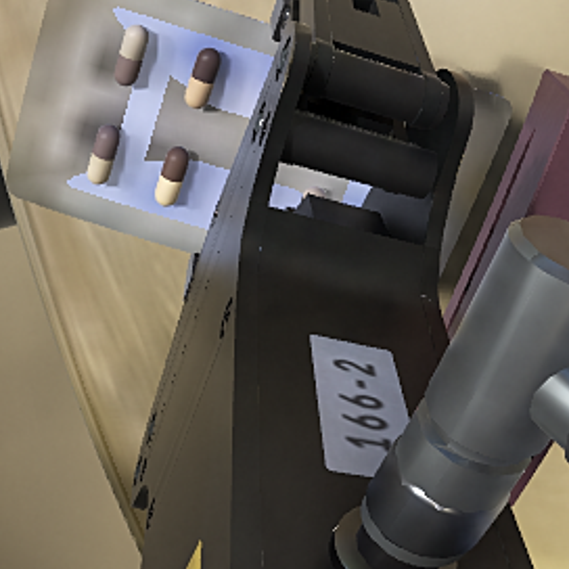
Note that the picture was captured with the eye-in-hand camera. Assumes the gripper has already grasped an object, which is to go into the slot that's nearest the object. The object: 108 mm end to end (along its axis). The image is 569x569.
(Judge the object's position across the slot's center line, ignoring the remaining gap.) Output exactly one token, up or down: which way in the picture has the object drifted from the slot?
up
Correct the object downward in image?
Yes
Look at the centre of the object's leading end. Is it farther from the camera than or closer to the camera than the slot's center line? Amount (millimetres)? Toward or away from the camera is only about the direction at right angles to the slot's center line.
Farther, 9.6 mm
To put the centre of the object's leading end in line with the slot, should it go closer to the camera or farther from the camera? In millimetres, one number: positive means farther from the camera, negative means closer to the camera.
-9.6
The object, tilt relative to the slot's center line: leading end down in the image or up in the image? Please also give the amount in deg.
Up, 1°
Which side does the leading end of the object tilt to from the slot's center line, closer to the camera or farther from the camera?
Farther
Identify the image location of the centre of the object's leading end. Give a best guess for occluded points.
[469, 211]
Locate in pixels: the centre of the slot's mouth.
[485, 245]
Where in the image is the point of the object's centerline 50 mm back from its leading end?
[272, 157]
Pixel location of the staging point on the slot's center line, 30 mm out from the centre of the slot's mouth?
[361, 212]
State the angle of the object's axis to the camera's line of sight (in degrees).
66°
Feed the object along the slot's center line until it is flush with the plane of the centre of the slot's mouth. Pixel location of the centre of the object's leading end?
[481, 214]
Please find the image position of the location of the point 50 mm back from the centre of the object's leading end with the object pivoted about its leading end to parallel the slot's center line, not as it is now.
[270, 154]
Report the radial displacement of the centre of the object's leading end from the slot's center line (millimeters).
11.9 mm
